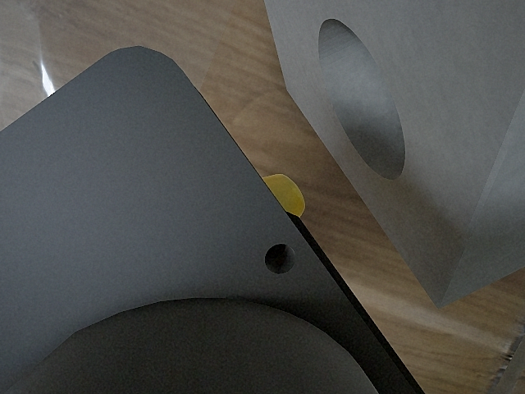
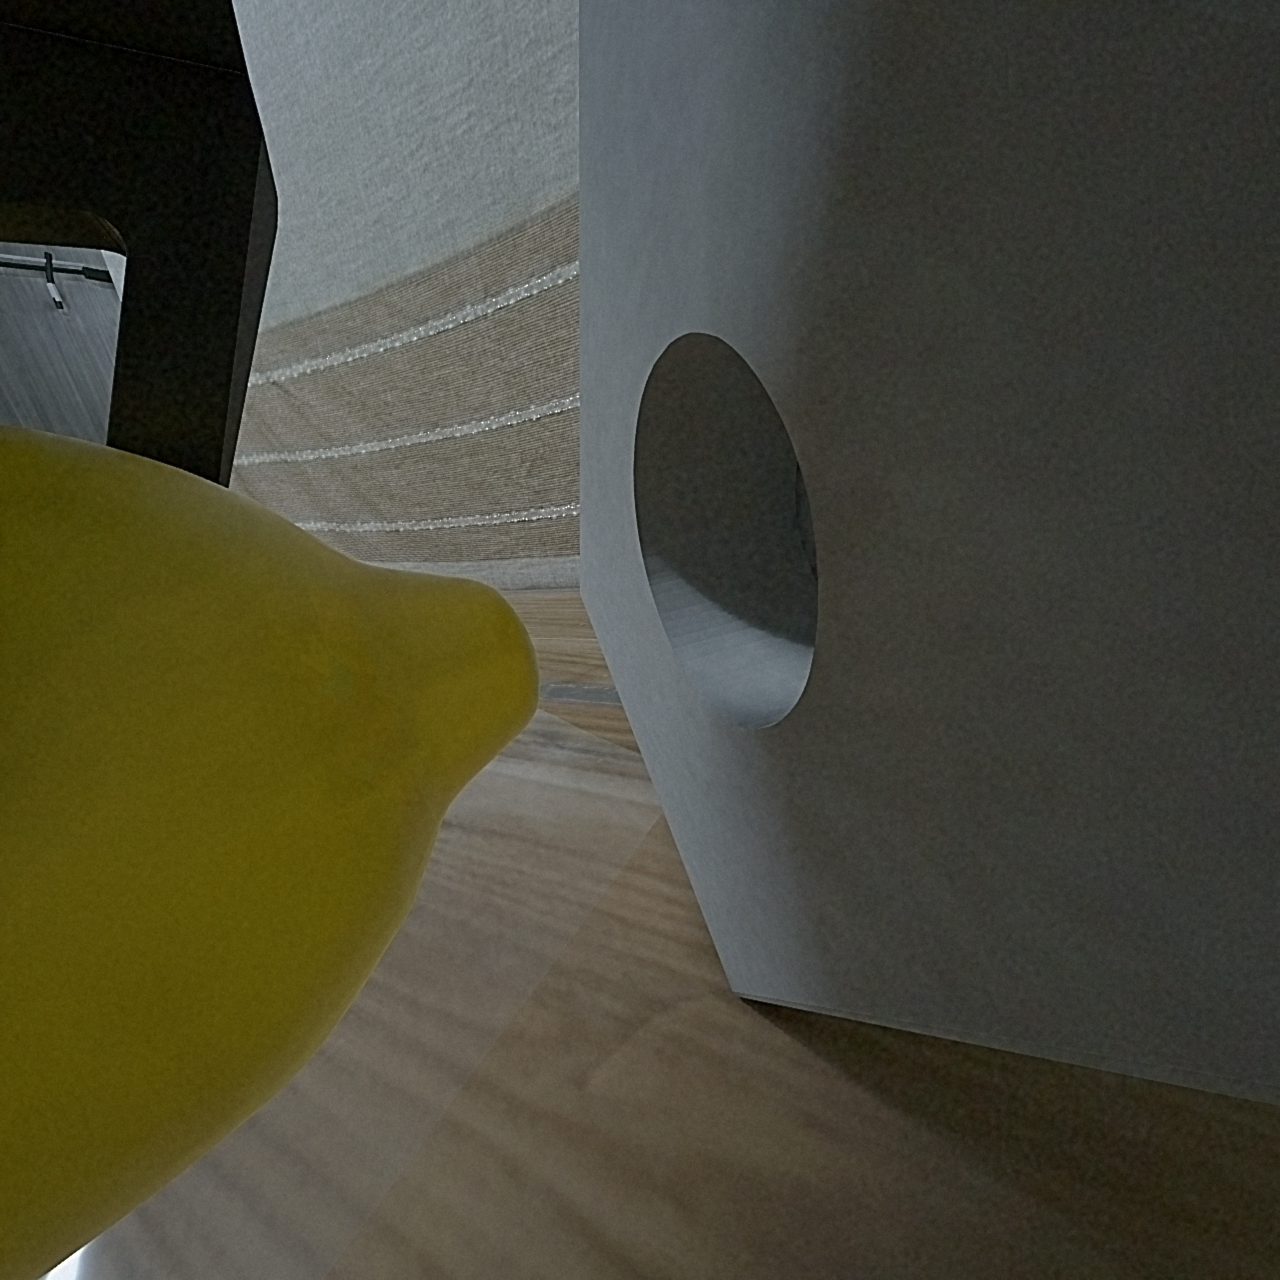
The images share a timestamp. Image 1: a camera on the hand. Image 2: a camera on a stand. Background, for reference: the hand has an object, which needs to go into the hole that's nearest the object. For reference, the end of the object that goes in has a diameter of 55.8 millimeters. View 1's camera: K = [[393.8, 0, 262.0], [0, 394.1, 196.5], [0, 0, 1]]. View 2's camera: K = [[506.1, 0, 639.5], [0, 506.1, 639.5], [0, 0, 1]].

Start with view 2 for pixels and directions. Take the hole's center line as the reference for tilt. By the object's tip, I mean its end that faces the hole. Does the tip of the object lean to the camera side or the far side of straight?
It leans to the far side, by 10°.
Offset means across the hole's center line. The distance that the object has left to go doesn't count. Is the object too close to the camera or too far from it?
Too close
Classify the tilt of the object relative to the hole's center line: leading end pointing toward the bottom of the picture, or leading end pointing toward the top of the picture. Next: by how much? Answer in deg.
up, 4 deg
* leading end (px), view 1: [297, 187]
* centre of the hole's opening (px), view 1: [356, 104]
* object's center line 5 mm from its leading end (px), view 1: [286, 195]
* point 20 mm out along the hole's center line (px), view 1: [305, 129]
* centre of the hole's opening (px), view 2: [698, 549]
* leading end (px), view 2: [529, 646]
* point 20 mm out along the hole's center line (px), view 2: [577, 575]
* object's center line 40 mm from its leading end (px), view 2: [47, 810]
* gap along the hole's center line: 30 mm
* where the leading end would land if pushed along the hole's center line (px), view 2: [764, 586]
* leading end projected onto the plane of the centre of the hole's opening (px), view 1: [372, 151]
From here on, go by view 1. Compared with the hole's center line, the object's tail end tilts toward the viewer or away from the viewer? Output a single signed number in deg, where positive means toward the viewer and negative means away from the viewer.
-4
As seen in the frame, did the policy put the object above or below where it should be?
Below
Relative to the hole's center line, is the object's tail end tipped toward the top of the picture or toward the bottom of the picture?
down
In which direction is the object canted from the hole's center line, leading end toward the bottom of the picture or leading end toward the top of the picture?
up
